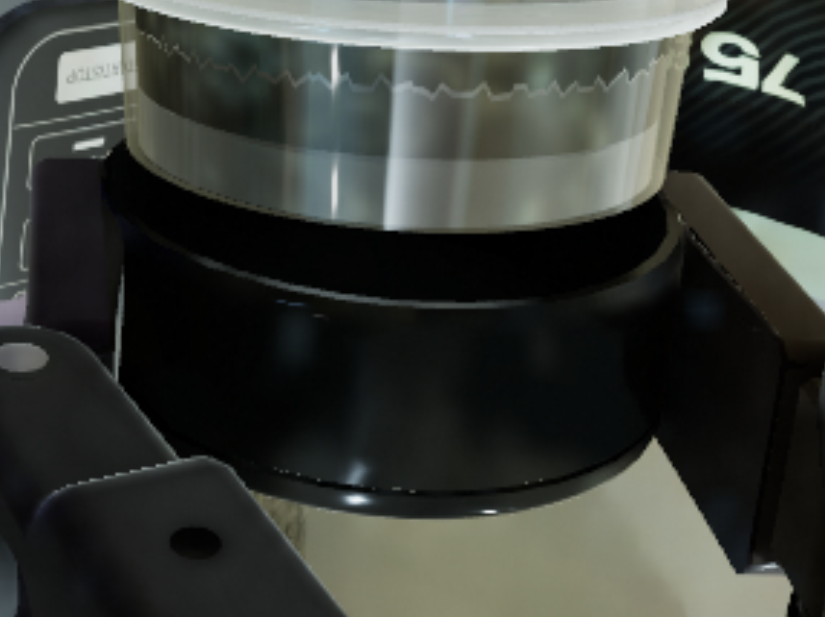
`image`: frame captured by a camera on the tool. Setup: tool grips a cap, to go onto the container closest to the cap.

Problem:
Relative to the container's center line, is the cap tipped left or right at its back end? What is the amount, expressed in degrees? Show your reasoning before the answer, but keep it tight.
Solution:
Leading end at (384, 184)
10 mm back along its center line: (376, 281)
If it were straight, that would be at (378, 284)
The difference has a component of 2.4 px left
At about 10.54 px/mm, that's 2.4 / 10.54 = 0.2 mm
Its back end leans asin(0.2 / 10) = 1° that way, so its leading end points right
Final answer: left, 1 degree
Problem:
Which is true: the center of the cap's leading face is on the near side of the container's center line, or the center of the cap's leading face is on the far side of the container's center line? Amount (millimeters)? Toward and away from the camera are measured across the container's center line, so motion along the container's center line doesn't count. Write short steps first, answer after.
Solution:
Leading end at (384, 184), container at (389, 144)
Gap along the axis ≈ 5.1 mm
Pushed straight on, it lands at (387, 132)
Its miss has a component of 11.6 px to the far side
Scale that way ≈ 2.93 px/mm
Offset = 11.6 / 2.93 = 4.0 mm
Final answer: far side, 4.0 mm
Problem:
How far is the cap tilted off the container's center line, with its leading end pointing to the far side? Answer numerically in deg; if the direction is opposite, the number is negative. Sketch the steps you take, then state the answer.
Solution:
Leading end at (384, 184)
10 mm back along its center line: (376, 281)
If it were straight, that would be at (378, 284)
The difference has a component of 2.2 px to the far side
At about 3.71 px/mm, that's 2.2 / 3.71 = 0.6 mm
Its back end leans asin(0.6 / 10) = 3° that way, so its leading end points to the near side
Final answer: -3
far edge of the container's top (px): (393, 80)
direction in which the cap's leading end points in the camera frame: [0.04, -0.96, -0.26]
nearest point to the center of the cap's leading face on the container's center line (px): (386, 197)
